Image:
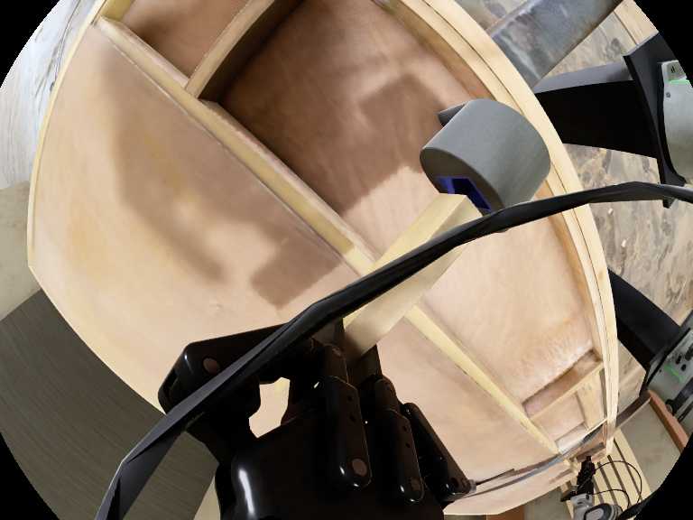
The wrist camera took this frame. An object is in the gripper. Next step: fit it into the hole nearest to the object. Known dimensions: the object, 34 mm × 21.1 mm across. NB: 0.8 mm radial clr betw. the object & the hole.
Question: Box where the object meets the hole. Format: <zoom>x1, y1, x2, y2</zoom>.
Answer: <zoom>360, 140, 580, 360</zoom>
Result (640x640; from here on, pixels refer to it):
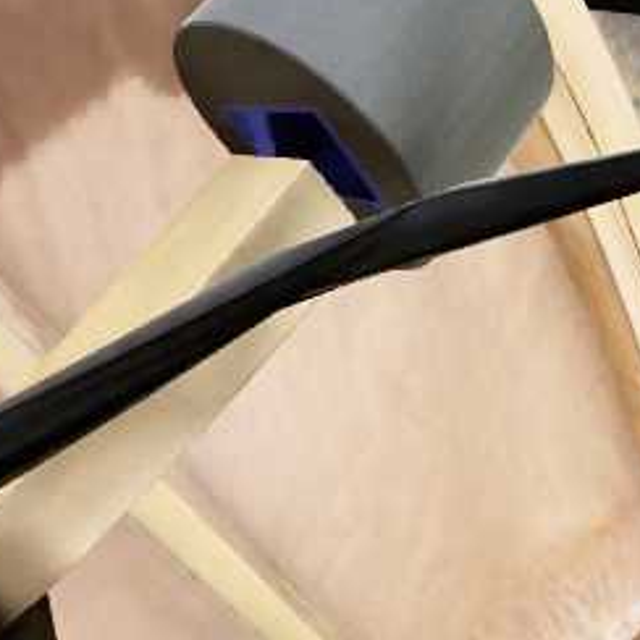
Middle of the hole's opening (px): (297, 152)
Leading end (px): (296, 192)
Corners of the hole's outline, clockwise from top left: (224, 111), (313, 112), (378, 202), (285, 184)
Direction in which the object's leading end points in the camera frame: [0.67, -0.74, -0.12]
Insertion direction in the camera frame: [0.68, -0.72, -0.11]

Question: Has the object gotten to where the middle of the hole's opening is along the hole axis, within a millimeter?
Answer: No
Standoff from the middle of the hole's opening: 6 mm
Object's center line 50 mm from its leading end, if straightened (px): (133, 370)
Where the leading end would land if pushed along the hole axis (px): (313, 172)

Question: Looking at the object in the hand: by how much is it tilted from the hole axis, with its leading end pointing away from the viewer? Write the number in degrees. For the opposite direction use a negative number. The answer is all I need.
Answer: -0.6

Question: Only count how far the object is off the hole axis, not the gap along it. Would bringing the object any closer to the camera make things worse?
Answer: No

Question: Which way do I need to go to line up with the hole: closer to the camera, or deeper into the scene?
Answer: Closer to the camera.

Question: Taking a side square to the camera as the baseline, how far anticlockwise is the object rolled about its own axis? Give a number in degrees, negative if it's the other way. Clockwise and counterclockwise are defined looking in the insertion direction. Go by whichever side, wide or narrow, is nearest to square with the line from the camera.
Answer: -25.4

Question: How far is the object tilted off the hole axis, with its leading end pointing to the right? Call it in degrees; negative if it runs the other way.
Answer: -1.1

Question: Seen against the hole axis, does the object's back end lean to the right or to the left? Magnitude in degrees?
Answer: Right, 1.1°
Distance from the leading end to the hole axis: 6 mm
